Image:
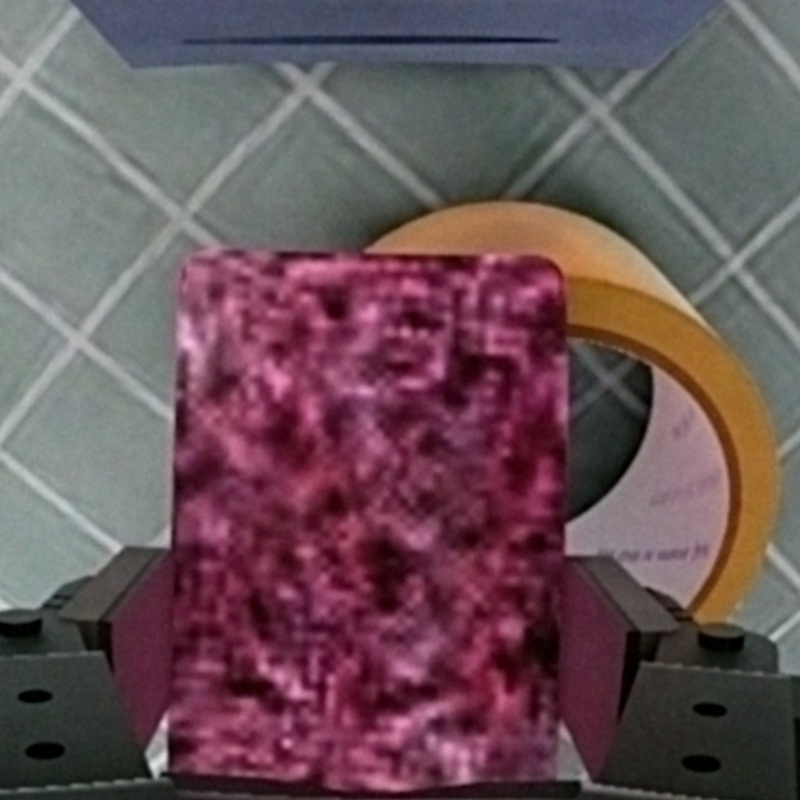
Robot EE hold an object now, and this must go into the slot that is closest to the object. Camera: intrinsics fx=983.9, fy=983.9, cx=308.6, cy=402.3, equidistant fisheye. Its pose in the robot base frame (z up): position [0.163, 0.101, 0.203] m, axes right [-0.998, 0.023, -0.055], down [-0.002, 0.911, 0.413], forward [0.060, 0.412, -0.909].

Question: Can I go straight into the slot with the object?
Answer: Not yet. Tilt the object's back end 10 degrees away from the camera, pivoting on its leading end. Shift the object 3 mm away from the camera. Then push it straight in.

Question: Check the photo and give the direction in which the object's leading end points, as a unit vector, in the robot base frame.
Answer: [-0.02, -0.86, -0.51]

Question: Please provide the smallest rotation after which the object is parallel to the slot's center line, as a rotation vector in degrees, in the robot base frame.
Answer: [-10, 0, 1]

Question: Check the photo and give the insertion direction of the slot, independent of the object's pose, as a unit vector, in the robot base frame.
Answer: [0.00, -0.94, -0.35]

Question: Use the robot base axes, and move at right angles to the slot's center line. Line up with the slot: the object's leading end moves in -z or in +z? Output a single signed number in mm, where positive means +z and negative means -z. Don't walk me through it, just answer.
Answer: -2

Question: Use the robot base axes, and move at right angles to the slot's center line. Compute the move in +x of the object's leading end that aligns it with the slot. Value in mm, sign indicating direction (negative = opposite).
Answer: 0

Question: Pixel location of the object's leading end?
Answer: (373, 252)

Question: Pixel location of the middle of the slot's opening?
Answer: (371, 40)

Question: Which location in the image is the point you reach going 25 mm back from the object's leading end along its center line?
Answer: (371, 426)

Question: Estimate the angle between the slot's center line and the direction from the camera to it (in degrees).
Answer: 73

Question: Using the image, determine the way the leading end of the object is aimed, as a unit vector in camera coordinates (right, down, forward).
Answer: [0.02, -0.99, 0.11]

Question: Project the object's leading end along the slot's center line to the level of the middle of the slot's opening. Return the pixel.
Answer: (371, 35)
